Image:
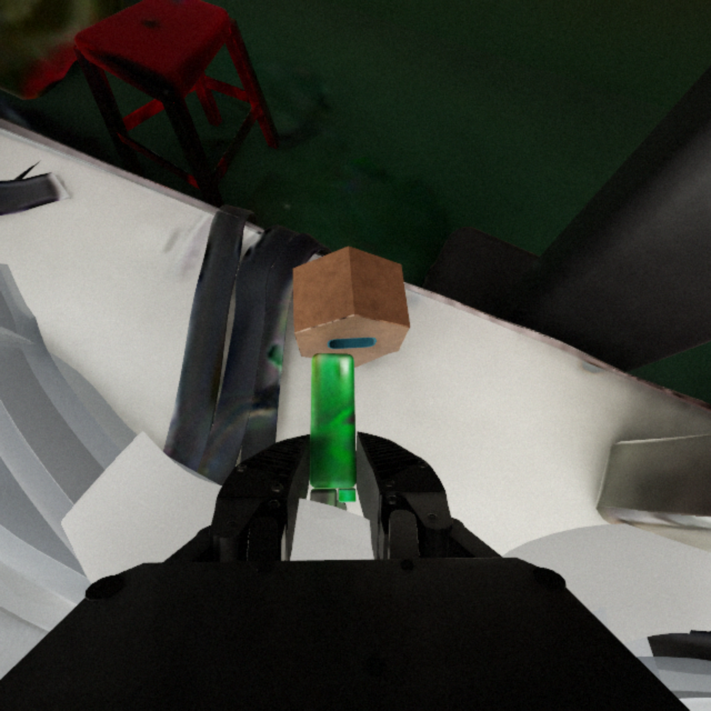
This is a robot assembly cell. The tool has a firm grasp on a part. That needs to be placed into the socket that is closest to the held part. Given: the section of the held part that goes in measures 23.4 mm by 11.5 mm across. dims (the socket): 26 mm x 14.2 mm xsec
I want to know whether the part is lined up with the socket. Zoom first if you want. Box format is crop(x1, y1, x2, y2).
crop(210, 270, 460, 520)
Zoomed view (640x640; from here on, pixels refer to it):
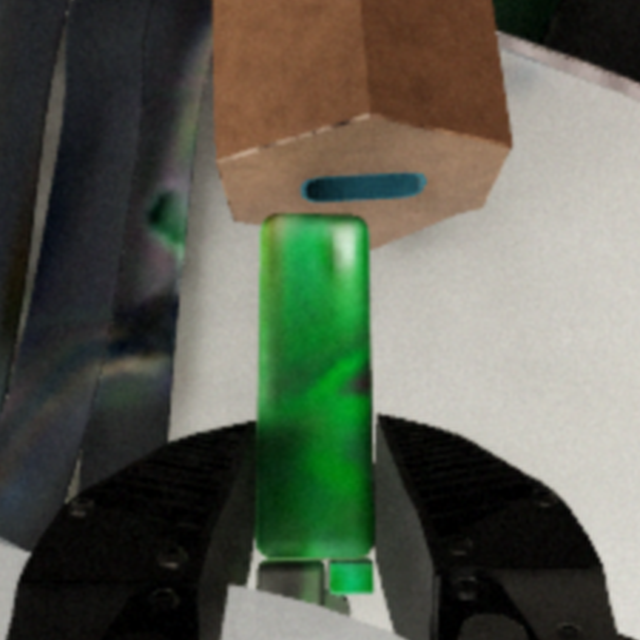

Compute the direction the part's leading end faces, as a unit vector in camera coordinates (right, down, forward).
[0.00, -0.96, 0.28]

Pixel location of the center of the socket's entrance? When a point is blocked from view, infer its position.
(363, 188)

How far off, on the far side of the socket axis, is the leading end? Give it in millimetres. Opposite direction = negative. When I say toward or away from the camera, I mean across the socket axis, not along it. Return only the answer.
-9.2

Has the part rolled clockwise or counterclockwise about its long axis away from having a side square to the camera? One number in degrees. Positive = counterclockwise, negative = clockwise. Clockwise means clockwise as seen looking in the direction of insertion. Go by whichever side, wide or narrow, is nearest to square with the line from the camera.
-1

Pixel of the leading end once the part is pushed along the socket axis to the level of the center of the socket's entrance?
(312, 175)

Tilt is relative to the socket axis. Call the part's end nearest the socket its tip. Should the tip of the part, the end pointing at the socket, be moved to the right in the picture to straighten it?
No

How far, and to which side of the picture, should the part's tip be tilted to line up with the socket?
4° to the left

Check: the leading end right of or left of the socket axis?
Left

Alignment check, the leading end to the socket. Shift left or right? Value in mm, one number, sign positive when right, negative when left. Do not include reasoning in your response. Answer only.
11.0

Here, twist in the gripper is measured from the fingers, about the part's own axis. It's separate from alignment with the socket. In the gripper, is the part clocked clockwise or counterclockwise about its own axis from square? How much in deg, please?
2 deg clockwise

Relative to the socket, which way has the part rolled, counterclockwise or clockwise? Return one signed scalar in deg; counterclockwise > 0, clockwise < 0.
-2

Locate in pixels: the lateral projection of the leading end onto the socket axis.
(366, 227)

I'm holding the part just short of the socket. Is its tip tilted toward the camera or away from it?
Toward the camera.

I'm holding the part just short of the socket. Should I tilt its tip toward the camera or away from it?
Away from the camera.

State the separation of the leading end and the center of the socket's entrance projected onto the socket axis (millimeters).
9.5

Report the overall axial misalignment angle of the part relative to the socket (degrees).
6
